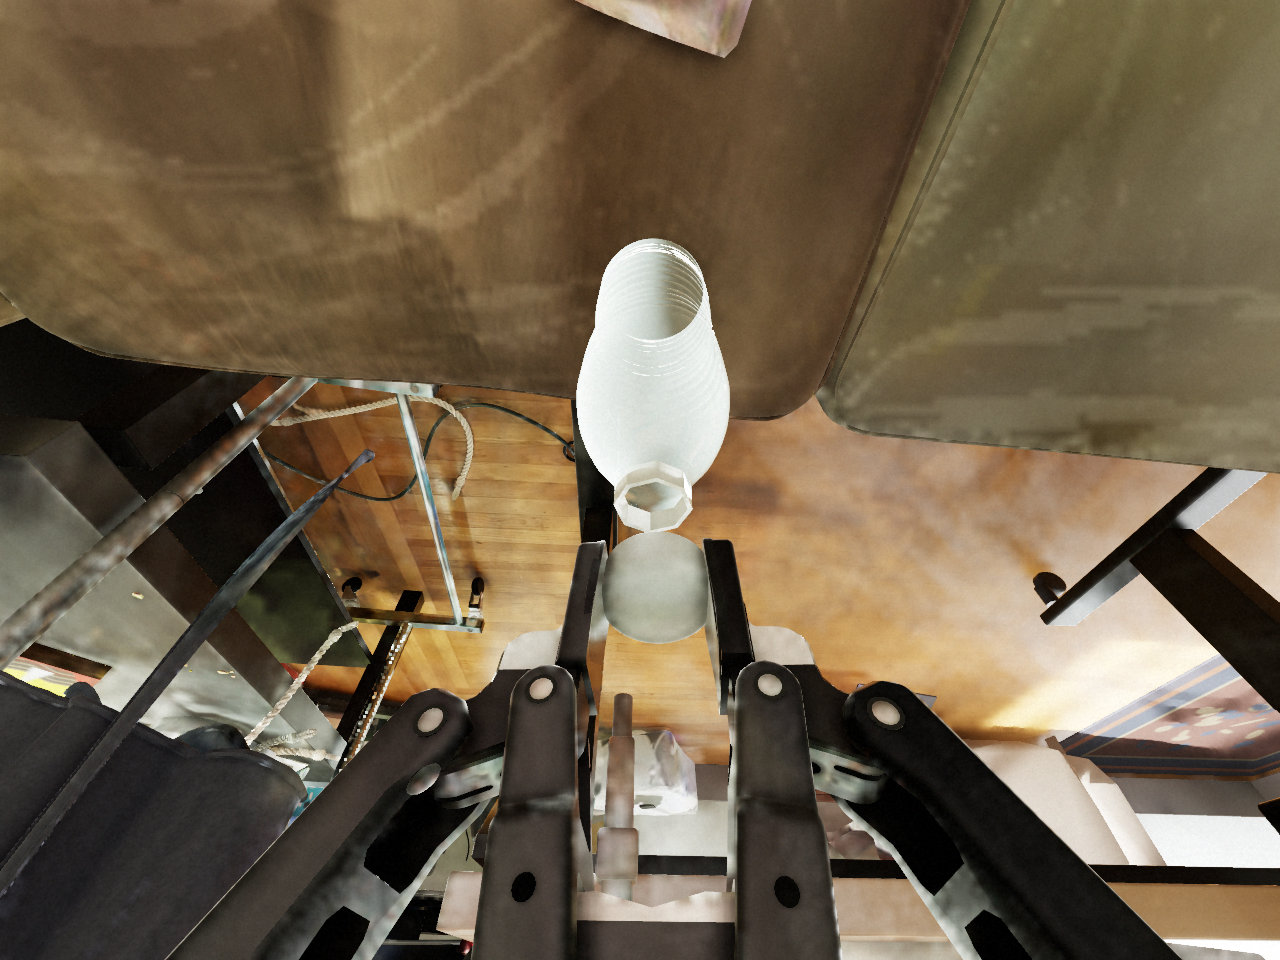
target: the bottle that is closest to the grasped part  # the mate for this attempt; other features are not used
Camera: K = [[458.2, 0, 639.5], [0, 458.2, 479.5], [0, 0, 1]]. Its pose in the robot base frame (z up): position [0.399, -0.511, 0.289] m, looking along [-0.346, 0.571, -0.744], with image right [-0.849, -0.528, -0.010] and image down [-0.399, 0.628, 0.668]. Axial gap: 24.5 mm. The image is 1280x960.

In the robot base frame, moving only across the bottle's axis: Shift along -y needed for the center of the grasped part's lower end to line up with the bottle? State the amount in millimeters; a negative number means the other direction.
0.9

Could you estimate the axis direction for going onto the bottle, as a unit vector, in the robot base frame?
[0.00, 0.00, -1.00]

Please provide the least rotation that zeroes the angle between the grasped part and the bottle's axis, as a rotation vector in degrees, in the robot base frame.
[-10, -8, 0]

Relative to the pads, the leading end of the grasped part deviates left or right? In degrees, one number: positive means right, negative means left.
0

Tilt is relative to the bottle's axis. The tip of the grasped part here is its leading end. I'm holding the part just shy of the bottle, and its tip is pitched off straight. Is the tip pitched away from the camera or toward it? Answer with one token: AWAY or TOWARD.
AWAY

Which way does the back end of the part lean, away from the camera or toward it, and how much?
Toward the camera, 13 degrees.

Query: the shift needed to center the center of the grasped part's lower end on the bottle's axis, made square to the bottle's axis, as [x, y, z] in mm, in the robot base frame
[1.6, -0.9, 0.0]

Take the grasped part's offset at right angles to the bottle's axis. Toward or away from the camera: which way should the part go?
Toward the camera
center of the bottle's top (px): (653, 507)
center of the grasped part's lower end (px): (657, 574)
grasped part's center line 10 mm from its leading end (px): (657, 600)
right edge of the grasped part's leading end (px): (711, 574)
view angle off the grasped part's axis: 40°
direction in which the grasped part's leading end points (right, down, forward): [0.04, -0.48, 0.88]
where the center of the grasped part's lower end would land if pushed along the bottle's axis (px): (655, 511)
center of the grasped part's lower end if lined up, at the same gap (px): (654, 571)
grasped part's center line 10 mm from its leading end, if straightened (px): (658, 606)
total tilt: 13°
